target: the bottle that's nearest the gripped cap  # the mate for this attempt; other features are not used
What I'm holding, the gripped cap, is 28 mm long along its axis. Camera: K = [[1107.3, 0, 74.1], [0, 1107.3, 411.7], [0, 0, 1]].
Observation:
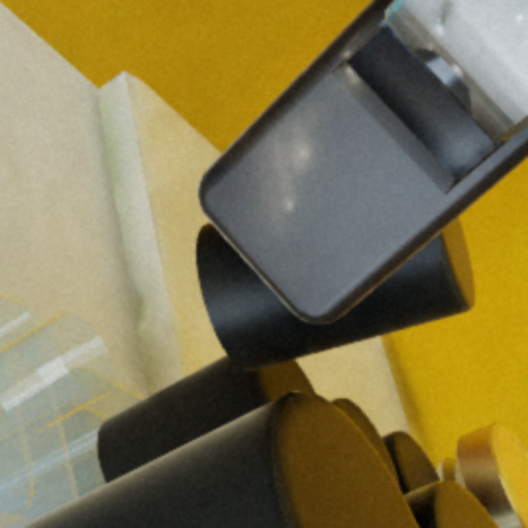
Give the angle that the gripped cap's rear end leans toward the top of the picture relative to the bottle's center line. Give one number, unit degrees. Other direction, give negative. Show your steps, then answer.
Leading end at (229, 297)
20 mm back along its center line: (387, 248)
If it were straight, that would be at (372, 216)
The difference has a component of 35.4 px toward the bottom of the picture
At about 8.61 px/mm, that's 35.4 / 8.61 = 4.1 mm
Its rear end leans asin(4.1 / 20) = 12° that way, so its leading end points toward the top of the picture
Answer: -12

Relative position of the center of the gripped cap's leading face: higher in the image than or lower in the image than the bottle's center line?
Lower

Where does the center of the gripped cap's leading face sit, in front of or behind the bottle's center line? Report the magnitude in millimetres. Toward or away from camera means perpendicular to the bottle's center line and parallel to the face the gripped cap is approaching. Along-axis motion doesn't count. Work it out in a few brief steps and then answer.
Leading end at (229, 297), bottle at (85, 353)
Gap along the axis ≈ 20.3 mm
Pushed straight on, it lands at (105, 367)
Its miss has a component of 10.4 px away from the viewer
Scale that way ≈ 3.58 px/mm
Offset = 10.4 / 3.58 = 2.9 mm
Answer: 2.9 mm behind

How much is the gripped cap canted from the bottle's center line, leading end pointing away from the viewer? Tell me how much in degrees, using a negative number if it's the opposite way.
-2

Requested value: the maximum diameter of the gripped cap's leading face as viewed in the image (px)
154

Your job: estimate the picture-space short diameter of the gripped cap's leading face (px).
50

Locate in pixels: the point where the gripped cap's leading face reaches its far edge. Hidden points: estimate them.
(250, 284)

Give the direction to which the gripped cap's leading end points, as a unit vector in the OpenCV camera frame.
[-0.85, 0.24, 0.47]

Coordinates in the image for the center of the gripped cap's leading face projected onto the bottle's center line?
(210, 280)

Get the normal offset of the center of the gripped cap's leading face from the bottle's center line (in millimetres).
4.2
